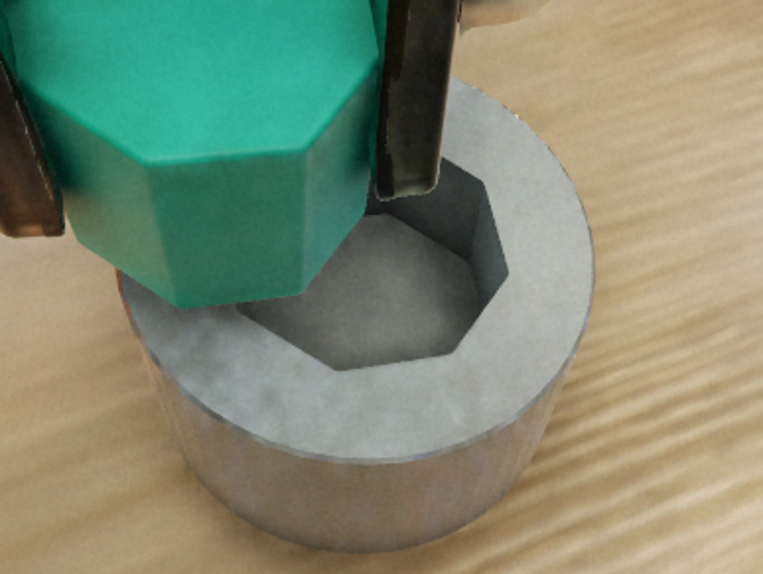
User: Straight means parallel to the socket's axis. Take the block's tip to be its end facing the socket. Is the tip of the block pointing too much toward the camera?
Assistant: No

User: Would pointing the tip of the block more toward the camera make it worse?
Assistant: No

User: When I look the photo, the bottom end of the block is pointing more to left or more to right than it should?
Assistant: left

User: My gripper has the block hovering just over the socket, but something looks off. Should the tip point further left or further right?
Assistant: Further right.

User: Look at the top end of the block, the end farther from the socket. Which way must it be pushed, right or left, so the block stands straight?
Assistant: Left

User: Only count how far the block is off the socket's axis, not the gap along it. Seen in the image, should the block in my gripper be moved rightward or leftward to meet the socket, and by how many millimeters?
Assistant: Rightward, 19.0 mm

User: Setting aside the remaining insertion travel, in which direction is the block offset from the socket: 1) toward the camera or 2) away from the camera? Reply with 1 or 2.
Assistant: 2
